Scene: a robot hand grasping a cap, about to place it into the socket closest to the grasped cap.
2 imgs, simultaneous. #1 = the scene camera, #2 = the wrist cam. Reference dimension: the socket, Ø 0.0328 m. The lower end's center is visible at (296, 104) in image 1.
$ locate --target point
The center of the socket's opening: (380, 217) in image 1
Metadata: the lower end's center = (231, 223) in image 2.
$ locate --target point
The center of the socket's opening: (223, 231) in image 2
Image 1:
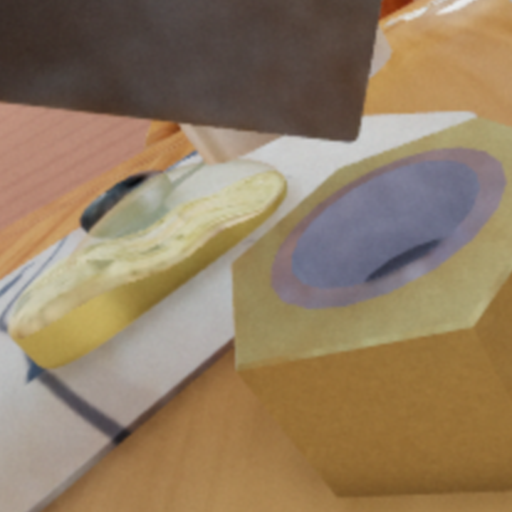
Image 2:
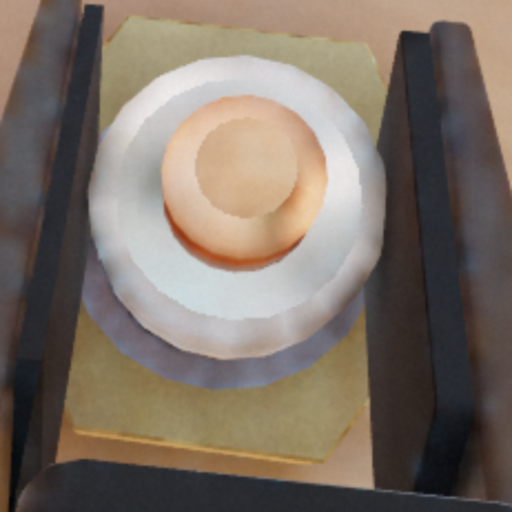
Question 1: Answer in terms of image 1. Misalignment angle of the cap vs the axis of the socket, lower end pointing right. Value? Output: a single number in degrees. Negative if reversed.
1.3
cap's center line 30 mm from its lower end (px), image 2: (243, 179)
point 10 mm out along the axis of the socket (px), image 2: (228, 218)
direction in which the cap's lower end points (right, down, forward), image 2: [0.06, 0.19, 0.98]
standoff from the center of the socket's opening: 22.5 mm
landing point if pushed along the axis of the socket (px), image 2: (219, 251)
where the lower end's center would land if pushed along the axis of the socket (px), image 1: (365, 225)

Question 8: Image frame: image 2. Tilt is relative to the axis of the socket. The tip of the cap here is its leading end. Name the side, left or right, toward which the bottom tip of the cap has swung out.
right

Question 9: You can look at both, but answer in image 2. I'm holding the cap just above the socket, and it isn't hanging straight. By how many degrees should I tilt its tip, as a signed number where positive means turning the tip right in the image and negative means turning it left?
-1.6°
